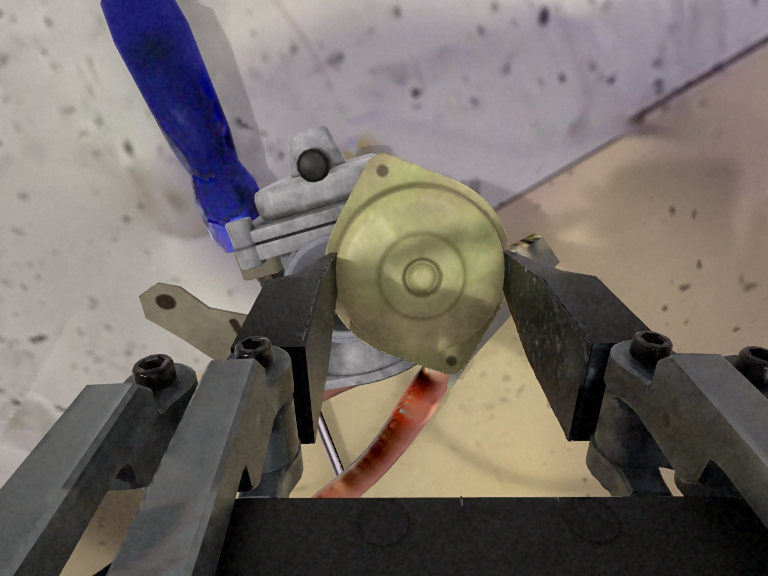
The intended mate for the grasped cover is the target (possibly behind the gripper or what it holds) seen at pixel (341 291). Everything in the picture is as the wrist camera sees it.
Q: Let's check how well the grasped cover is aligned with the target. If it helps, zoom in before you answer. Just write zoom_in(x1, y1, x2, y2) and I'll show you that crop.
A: zoom_in(230, 100, 610, 480)
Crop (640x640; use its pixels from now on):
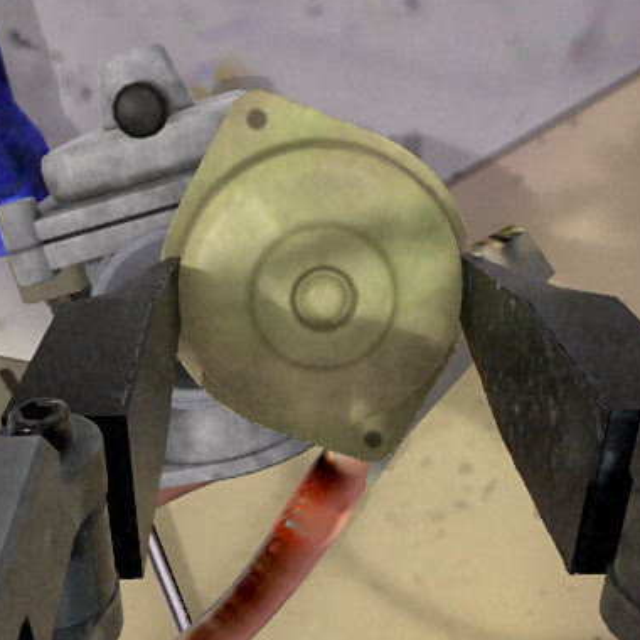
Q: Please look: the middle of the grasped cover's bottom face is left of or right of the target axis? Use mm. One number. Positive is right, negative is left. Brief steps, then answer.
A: Leading end at [316, 285], target at [188, 322]
Gap along the axis ≈ 5.9 mm
Pushed straight on, it lands at [313, 276]
Its miss has a component of 127.7 px right
Scale that way ≈ 5.71 px/mm
Offset = 127.7 / 5.71 = 22.4 mm
Answer: 22.4
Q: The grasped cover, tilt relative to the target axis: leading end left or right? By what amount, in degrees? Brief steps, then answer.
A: Leading end at [316, 285]
10 mm back along its center line: [322, 297]
If it were straight, that would be at [323, 303]
The difference has a component of 0.1 px left
At about 6.46 px/mm, that's 0.1 / 6.46 = 0.0 mm
Its back end leans asin(0.0 / 10) = 0° that way
Answer: 0 deg
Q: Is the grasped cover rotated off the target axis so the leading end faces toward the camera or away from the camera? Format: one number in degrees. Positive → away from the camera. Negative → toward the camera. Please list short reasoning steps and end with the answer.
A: Leading end at [316, 285]
10 mm back along its center line: [322, 297]
If it were straight, that would be at [323, 303]
The difference has a component of 6.3 px toward the camera
At about 6.17 px/mm, that's 6.3 / 6.17 = 1.0 mm
Its back end leans asin(1.0 / 10) = 6° that way, so its leading end points away from the camera
Answer: 6
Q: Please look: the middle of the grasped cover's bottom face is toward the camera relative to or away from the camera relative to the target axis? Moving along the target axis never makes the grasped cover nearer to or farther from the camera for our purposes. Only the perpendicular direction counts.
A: toward
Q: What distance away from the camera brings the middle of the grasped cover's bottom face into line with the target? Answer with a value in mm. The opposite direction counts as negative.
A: 7.1
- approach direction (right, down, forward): [-0.03, -0.31, 0.95]
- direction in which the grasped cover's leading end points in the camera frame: [-0.02, -0.22, 0.98]
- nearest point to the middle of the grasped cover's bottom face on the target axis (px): [186, 333]
